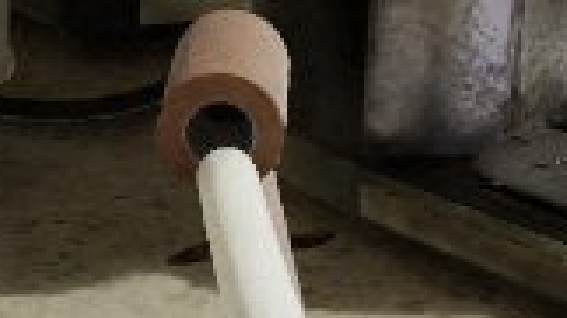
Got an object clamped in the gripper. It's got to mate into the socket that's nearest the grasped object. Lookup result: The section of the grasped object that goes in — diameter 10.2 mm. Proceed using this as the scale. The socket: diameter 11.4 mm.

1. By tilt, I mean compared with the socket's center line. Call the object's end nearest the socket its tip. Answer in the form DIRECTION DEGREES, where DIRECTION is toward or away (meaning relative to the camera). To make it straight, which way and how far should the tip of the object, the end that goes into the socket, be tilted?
toward 2
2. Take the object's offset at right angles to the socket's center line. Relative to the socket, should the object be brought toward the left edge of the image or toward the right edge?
It should be brought toward the left edge.
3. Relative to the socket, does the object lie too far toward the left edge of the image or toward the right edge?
It lies too far toward the right edge.
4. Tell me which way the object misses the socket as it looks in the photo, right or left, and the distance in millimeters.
Right, 2.1 millimeters
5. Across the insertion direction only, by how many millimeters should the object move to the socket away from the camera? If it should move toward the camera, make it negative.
-6.5 mm
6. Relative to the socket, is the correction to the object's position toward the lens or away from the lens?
Toward the lens
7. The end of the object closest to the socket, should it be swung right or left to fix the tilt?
It should be swung right.
